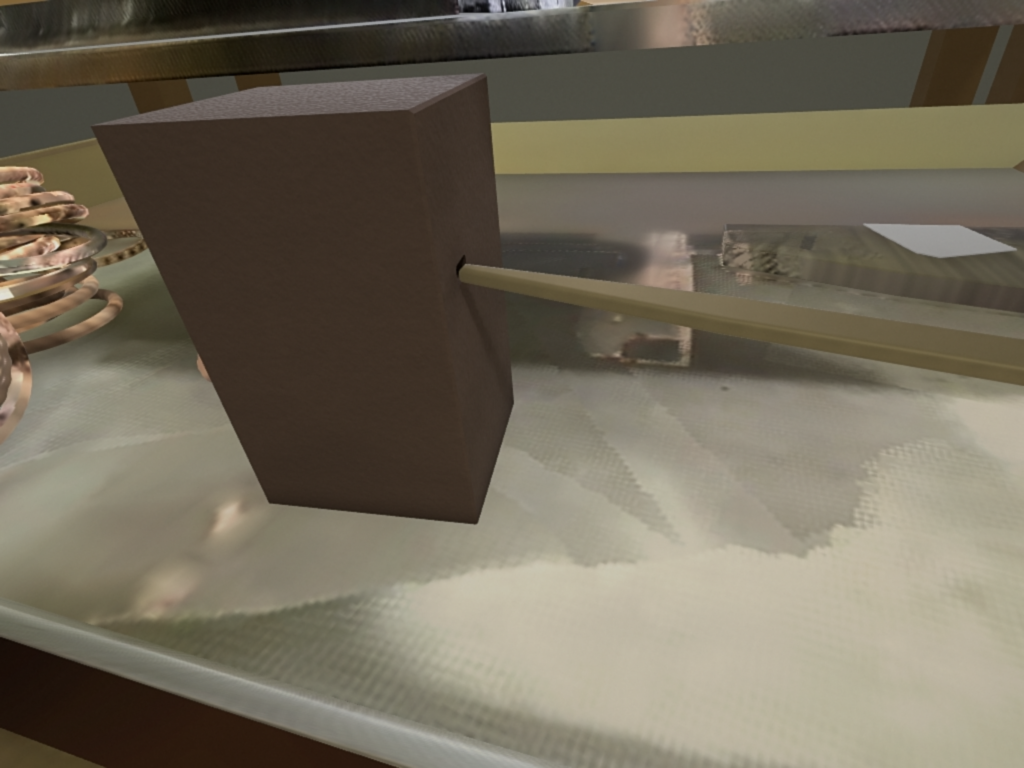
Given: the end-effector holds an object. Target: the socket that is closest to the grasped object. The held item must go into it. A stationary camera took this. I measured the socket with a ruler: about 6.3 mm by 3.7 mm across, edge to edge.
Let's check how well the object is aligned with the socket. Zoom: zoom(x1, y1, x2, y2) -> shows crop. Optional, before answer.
zoom(410, 180, 610, 380)
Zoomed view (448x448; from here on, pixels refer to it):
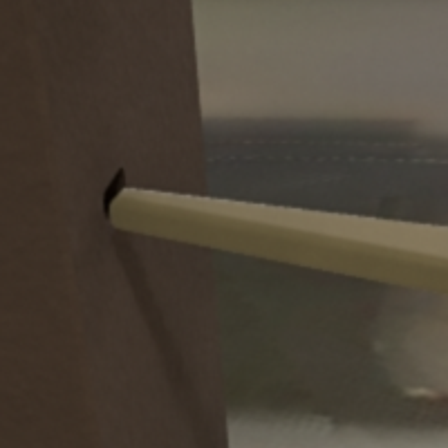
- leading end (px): (117, 207)
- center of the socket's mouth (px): (115, 201)
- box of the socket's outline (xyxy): [103, 167, 127, 236]
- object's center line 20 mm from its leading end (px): (374, 248)
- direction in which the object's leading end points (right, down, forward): [-0.93, -0.21, 0.30]

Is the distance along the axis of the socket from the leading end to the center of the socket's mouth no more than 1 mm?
yes
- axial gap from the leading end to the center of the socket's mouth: 1 mm
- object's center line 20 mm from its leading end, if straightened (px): (384, 210)
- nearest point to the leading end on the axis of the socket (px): (127, 201)
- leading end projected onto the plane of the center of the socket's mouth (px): (105, 207)

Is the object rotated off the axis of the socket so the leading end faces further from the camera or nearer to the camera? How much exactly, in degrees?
further, 8 degrees

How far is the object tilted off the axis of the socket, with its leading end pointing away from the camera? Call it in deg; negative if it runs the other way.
8

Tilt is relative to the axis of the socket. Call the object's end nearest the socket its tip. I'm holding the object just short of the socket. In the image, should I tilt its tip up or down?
Down

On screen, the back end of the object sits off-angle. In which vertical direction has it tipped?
Down

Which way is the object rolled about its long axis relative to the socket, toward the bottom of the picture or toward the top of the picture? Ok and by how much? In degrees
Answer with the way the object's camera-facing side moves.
down, 5 degrees

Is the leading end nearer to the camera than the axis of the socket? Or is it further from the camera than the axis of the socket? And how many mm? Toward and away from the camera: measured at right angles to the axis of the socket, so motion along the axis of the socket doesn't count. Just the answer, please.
nearer, 3 mm

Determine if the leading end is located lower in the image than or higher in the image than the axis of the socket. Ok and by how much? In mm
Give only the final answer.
0 mm

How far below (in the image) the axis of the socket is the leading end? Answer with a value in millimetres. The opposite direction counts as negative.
0
